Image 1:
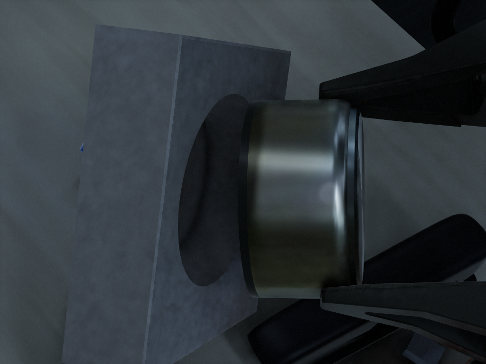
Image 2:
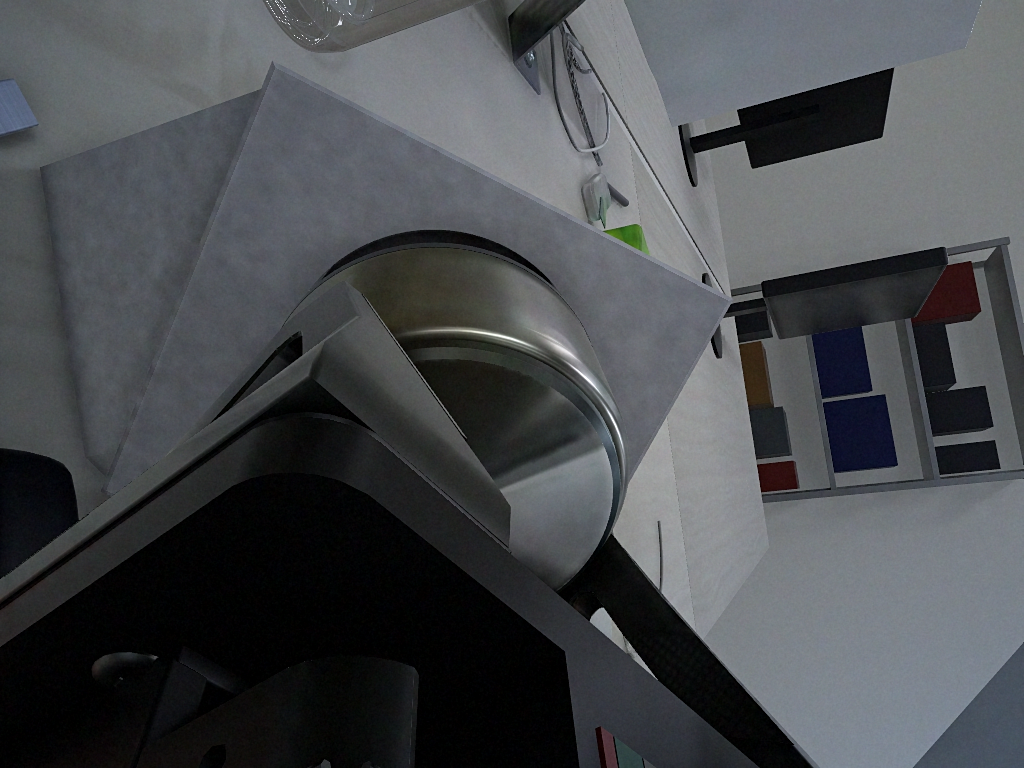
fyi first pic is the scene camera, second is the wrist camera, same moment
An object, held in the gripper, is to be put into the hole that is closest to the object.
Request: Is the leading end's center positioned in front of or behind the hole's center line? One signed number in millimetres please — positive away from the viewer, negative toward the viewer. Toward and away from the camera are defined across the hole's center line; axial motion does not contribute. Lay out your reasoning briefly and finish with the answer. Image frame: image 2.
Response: Image 2: leading end at (435, 397), hole at (436, 385)
Image 1: leading end at (255, 198), hole at (222, 190)
Let g be the gap along the axis, d the offset away from image 2's camera, and s the offset to the right in image 2
s ≈ -0.1 mm
In image 2 it looks 2.6 mm out along the axis: 0.28 g + 0.96 d = 2.6
In image 1 it looks 12.2 mm out along the axis: 0.93 g + 0.32 d - 0.2 s = 12.2
Solving: g = 13.5 mm, d = -1.2 mm
So: -1.2
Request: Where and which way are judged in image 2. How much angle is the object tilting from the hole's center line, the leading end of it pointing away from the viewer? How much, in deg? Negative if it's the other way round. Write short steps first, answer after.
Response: If it were straight, the object would be seen about 17° from end-on
It's seen about 32° from end-on
Its back end leans 32 - 17 = 15° away from the viewer, so its leading end points toward the viewer
So: -15
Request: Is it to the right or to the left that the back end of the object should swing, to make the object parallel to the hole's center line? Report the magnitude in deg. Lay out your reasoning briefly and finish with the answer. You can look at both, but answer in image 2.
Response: Leading end at (435, 397)
10 mm back along its center line: (436, 422)
If it were straight, that would be at (434, 411)
The difference has a component of 3.0 px to the right
At about 4.9 px/mm, that's 3.0 / 4.9 = 0.6 mm
Its back end leans asin(0.6 / 10) = 3° that way, so its leading end points to the left
So: 3° left
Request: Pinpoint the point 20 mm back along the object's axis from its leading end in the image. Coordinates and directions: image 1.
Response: (310, 198)
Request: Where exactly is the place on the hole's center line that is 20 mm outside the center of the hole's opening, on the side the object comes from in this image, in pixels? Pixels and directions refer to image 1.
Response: (273, 200)
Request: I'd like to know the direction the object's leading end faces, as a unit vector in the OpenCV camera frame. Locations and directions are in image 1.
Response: [-0.99, 0.00, 0.17]
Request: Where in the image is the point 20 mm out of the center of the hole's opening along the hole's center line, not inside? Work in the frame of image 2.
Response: (435, 411)
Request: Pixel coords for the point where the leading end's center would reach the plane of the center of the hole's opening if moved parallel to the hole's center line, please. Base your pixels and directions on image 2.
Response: (436, 380)
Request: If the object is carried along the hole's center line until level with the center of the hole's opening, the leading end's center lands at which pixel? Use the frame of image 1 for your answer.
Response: (221, 192)
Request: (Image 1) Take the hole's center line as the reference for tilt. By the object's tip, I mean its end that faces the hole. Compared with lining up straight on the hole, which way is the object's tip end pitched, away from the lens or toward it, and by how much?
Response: Toward the lens, 11°
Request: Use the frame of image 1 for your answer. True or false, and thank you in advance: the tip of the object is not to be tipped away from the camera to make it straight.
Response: False
